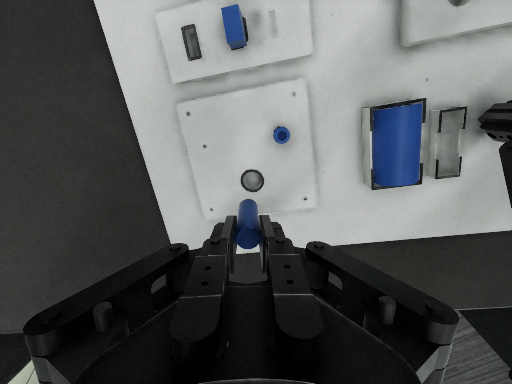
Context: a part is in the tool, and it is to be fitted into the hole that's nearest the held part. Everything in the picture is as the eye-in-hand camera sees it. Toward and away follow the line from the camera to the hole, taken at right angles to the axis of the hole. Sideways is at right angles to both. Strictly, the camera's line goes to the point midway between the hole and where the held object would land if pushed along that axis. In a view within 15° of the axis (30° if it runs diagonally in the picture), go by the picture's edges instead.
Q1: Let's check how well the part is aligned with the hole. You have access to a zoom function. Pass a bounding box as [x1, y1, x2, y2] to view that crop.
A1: [180, 160, 290, 270]
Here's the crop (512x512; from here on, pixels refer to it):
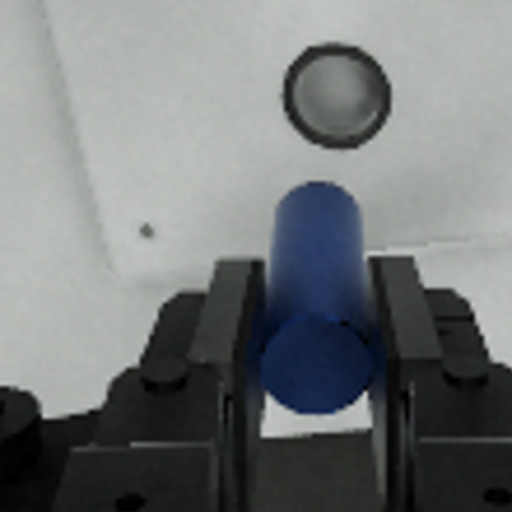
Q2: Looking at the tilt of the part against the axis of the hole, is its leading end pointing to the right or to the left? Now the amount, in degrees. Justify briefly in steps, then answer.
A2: Leading end at (318, 222)
30 mm back along its center line: (316, 298)
If it were straight, that would be at (291, 296)
The difference has a component of 24.4 px to the right
At about 6.47 px/mm, that's 24.4 / 6.47 = 3.8 mm
Its back end leans asin(3.8 / 30) = 7° that way, so its leading end points to the left
So: Left, 7°
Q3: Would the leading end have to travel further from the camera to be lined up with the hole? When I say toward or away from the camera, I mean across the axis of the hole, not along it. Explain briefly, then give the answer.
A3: Leading end at (318, 222), hole at (337, 97)
Gap along the axis ≈ 24.5 mm
Pushed straight in, it lands at (334, 175)
Its miss has a component of 73.4 px further from the camera
Scale that way ≈ 4.72 px/mm
Offset = 73.4 / 4.72 = 15.6 mm
So: No
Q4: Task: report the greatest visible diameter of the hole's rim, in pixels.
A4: 87 px
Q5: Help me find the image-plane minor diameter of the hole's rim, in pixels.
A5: 83 px
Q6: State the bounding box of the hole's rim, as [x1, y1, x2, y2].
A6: [293, 56, 379, 139]
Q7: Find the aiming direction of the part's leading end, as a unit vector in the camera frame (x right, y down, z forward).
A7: [-0.02, -0.33, 0.94]
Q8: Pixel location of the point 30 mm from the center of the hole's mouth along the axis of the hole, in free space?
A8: (315, 145)
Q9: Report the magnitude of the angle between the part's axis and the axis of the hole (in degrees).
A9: 8°
